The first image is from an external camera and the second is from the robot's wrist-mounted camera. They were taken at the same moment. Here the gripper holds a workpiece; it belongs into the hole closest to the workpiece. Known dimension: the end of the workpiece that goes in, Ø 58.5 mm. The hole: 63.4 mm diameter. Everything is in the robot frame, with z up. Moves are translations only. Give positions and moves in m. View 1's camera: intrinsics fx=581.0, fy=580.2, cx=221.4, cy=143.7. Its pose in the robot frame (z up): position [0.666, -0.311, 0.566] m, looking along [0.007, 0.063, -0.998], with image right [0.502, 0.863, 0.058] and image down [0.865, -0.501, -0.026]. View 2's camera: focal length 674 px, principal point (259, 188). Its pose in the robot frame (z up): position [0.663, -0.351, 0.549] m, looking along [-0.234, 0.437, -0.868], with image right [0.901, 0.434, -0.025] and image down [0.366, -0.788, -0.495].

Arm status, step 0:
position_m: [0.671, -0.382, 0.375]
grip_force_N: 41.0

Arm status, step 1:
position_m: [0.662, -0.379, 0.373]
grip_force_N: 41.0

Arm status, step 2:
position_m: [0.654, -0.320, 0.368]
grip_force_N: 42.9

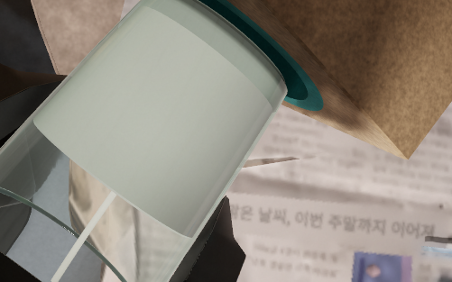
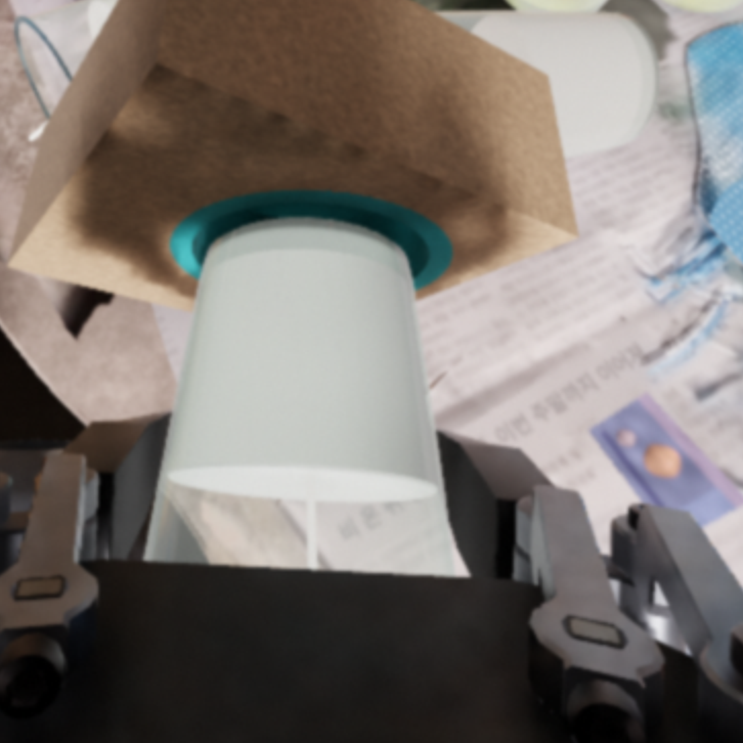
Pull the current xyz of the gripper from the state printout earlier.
[0.654, -0.320, 0.368]
